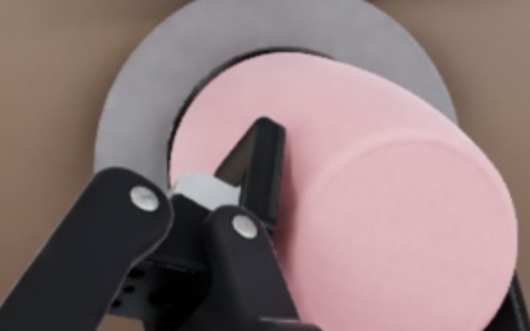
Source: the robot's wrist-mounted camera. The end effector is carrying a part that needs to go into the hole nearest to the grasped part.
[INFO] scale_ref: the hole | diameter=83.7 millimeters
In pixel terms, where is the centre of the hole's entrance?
(284, 163)
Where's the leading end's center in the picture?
(286, 167)
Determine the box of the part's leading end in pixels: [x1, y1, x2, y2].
[169, 52, 393, 280]
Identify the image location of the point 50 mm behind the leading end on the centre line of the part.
(330, 198)
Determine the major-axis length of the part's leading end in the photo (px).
232 px
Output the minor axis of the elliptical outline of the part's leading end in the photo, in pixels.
219 px
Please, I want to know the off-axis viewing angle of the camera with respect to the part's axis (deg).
17°
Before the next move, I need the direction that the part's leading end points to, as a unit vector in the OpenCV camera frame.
[-0.29, -0.09, 0.95]
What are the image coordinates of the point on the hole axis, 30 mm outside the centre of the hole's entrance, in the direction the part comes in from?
(293, 168)
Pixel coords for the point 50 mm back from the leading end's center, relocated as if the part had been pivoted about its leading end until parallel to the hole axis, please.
(303, 178)
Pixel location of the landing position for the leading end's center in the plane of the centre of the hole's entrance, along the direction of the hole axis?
(282, 165)
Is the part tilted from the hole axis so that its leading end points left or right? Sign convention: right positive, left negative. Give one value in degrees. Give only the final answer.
-9
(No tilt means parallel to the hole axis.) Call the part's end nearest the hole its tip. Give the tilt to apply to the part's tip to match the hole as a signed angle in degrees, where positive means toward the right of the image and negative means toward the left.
+9°
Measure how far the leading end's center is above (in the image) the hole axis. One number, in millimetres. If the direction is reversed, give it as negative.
-0.6
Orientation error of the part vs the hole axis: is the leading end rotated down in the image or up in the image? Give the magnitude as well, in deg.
up, 7°
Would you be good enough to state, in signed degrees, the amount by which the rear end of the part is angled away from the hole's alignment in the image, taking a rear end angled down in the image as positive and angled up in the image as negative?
+7°
